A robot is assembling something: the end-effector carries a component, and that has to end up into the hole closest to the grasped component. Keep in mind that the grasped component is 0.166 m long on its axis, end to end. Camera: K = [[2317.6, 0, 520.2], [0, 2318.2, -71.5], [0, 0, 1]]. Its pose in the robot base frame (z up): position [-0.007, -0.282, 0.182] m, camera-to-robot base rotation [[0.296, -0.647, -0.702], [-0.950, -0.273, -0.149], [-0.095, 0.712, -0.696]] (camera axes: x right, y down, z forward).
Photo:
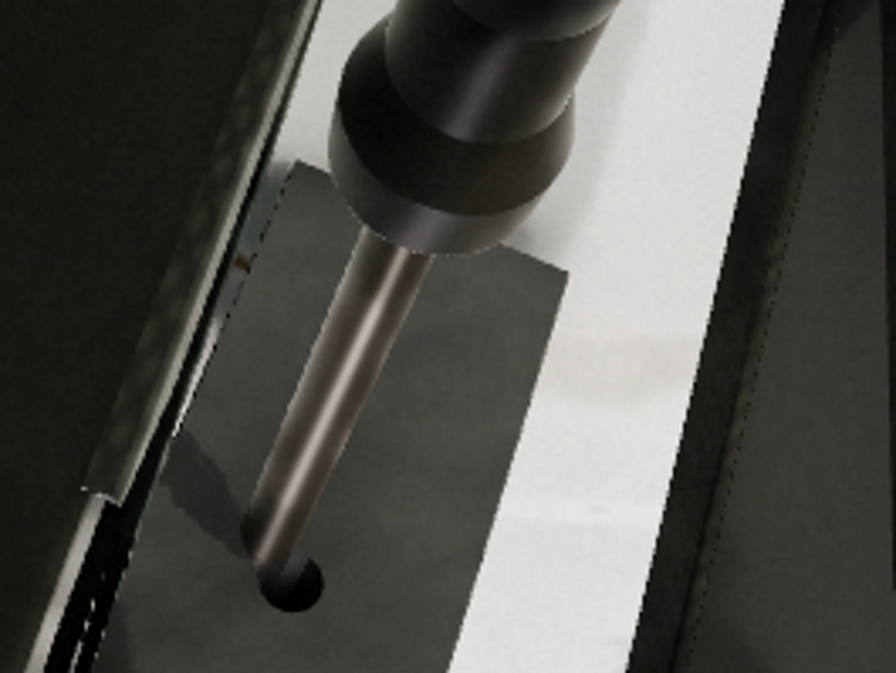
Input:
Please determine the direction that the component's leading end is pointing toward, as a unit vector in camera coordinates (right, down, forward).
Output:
[-0.24, 0.56, 0.79]
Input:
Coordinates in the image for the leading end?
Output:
[259, 556]
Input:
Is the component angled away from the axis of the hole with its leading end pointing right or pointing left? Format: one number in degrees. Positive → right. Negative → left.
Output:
0.5
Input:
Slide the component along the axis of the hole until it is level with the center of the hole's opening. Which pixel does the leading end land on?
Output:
[254, 566]
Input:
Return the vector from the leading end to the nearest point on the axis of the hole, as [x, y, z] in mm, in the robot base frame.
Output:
[0.0, -3.8, 0.6]
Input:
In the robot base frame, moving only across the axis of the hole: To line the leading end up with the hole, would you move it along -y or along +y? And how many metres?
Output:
-y, 0.004 m
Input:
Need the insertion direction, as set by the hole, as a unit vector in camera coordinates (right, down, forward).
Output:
[-0.30, 0.65, 0.70]
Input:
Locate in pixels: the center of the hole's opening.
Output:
[290, 581]
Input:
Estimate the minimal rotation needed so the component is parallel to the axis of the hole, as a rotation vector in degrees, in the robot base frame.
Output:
[0, 8, -2]
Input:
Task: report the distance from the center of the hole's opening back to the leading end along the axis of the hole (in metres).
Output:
0.002 m
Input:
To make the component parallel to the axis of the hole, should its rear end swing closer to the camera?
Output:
No
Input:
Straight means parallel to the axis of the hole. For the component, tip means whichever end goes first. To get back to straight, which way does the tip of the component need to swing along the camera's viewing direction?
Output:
Toward the camera
